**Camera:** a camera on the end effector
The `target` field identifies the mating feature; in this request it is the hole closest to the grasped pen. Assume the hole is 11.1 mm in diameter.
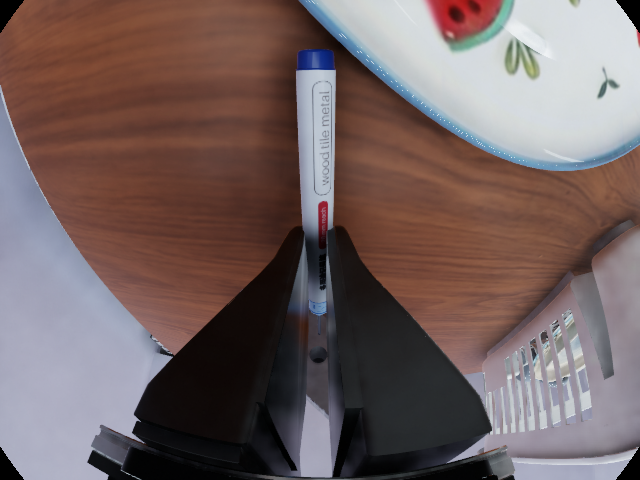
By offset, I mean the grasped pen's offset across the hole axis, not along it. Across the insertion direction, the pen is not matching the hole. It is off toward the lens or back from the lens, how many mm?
Back from the lens, 3.8 mm.
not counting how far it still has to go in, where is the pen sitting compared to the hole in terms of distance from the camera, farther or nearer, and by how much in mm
farther, 3.8 mm
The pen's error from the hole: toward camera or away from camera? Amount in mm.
Away from camera, 3.8 mm.
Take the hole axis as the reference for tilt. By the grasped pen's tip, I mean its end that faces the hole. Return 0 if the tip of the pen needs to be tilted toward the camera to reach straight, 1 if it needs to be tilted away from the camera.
1
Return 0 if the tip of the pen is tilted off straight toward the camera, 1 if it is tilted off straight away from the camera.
0
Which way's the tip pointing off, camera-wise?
Toward the camera.
